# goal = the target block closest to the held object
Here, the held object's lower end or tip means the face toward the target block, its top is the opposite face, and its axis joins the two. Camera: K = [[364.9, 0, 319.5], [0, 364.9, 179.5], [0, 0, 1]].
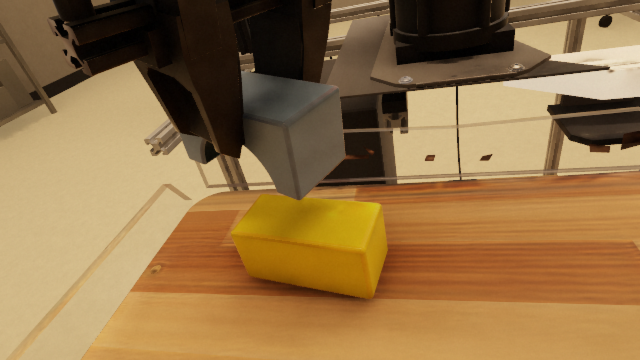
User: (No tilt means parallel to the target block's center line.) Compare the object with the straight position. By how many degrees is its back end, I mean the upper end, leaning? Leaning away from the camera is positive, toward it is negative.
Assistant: -4°
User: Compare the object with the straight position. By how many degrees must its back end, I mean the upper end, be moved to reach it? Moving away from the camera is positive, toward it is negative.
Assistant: +4°
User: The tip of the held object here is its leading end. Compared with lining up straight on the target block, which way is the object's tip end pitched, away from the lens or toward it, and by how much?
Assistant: Away from the lens, 4°
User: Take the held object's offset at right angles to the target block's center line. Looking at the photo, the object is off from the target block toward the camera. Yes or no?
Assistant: No
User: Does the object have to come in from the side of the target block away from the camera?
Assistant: Yes
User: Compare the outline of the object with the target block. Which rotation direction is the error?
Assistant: Clockwise
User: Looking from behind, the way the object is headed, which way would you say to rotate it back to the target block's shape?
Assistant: Counterclockwise.
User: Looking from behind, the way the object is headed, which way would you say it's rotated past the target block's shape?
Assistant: Clockwise.
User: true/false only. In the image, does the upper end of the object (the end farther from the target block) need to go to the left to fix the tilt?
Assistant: true
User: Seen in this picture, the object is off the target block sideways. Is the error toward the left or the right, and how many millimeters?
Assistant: Toward the left, 8.6 mm
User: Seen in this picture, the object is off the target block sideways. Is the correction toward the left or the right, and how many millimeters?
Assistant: Toward the right, 8.6 mm
